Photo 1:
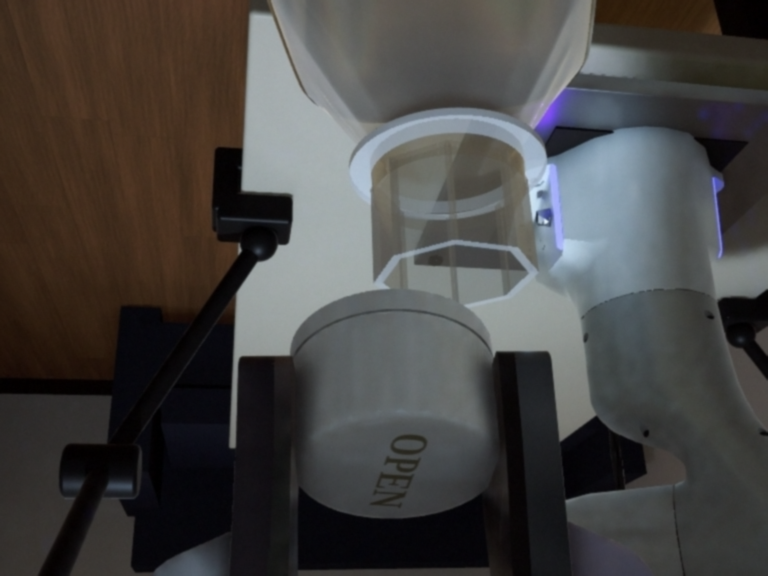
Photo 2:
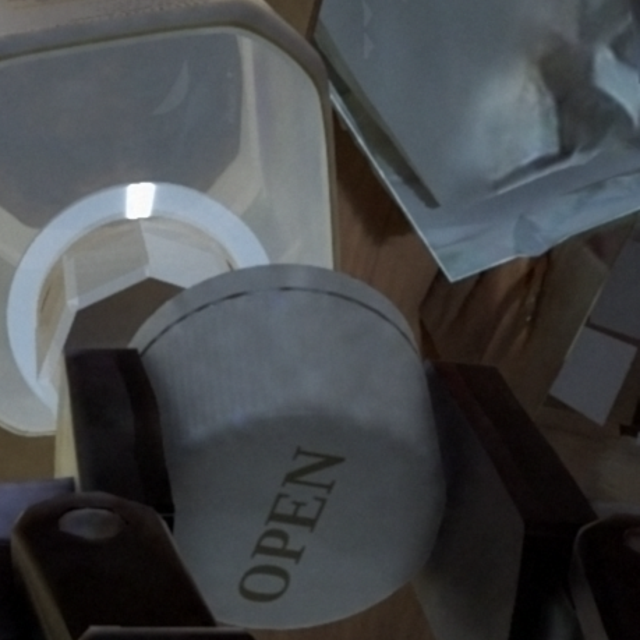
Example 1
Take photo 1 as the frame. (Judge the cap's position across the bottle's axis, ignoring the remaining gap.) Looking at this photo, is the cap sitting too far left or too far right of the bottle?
It's sitting too far left.
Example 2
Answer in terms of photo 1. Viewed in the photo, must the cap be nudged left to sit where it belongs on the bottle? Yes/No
No
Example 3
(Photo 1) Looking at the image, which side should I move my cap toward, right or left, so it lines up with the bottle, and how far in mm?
Right, 10.7 mm
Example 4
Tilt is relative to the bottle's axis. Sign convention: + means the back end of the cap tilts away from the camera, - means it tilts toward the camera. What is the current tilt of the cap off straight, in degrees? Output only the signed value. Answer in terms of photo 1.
-17
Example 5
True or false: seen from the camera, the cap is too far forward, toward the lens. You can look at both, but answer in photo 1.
False
